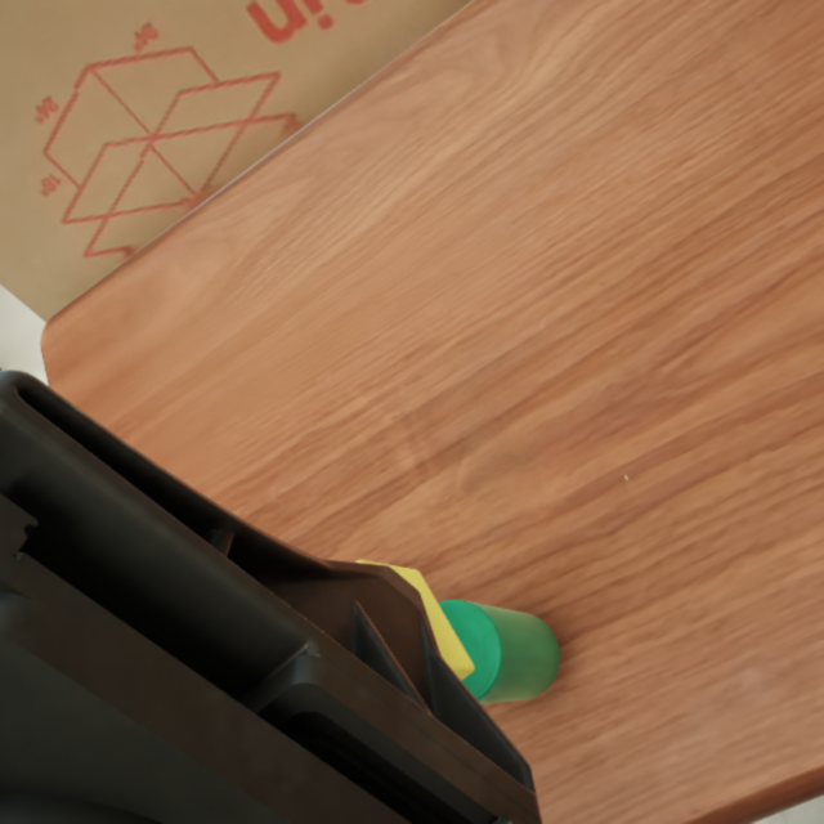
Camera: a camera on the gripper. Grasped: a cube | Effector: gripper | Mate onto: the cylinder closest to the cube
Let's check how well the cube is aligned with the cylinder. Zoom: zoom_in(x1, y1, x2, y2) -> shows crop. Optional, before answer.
zoom_in(310, 510, 570, 770)
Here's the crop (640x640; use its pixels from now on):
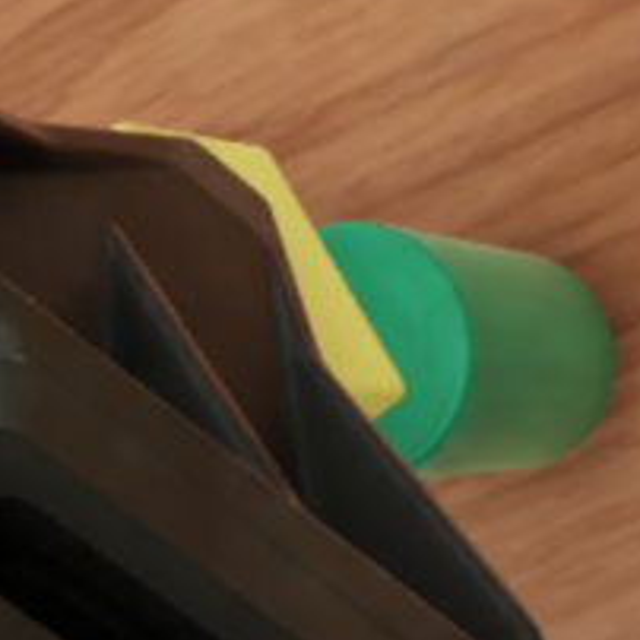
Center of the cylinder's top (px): x=348, y=350
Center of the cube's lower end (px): x=239, y=342
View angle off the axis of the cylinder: 23°
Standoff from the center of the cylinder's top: 23 mm
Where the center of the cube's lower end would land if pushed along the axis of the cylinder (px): x=324, y=345
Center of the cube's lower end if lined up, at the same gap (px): x=265, y=348
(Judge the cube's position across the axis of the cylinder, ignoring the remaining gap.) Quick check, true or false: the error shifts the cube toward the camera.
False
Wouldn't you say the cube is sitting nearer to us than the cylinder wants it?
No
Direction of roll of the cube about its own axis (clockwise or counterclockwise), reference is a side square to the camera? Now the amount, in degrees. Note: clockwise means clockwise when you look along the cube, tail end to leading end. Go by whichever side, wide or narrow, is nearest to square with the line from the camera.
32° counterclockwise
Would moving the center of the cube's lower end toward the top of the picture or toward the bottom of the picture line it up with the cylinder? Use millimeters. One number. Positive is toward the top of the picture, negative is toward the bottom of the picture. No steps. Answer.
0
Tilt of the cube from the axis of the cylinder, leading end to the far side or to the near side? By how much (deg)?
5° to the near side
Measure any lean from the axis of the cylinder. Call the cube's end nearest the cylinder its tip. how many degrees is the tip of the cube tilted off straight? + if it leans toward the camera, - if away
+5°
